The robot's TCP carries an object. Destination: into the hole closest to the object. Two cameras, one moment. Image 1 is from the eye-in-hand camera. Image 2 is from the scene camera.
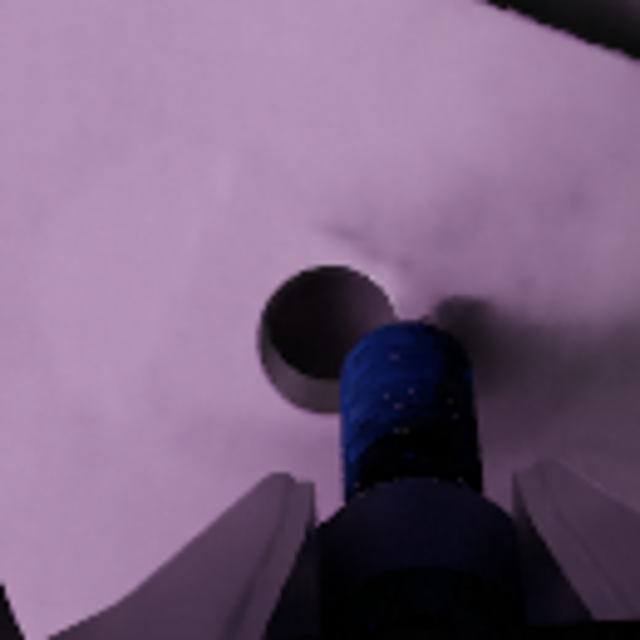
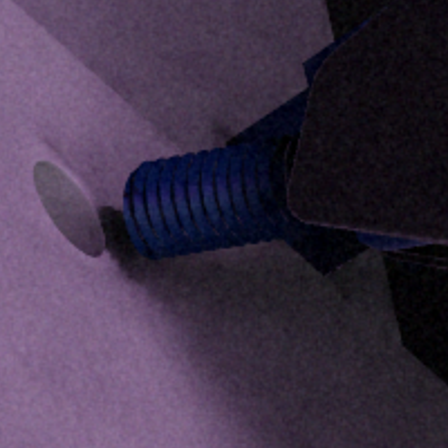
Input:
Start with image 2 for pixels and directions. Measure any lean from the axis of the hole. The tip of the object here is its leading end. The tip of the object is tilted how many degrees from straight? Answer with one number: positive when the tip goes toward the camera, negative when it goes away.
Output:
-12°
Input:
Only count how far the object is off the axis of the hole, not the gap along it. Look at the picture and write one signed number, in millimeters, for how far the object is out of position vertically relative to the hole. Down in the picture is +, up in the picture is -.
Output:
+3.7 mm
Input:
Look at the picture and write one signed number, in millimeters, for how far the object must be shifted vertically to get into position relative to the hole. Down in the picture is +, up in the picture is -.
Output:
-3.7 mm
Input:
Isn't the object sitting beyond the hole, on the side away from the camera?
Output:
Yes
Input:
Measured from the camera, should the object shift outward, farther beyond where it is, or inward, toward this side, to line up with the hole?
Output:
Inward
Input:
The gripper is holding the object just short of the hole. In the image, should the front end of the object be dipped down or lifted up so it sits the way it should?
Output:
down
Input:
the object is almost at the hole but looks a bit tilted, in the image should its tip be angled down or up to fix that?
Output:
its tip should be angled down.
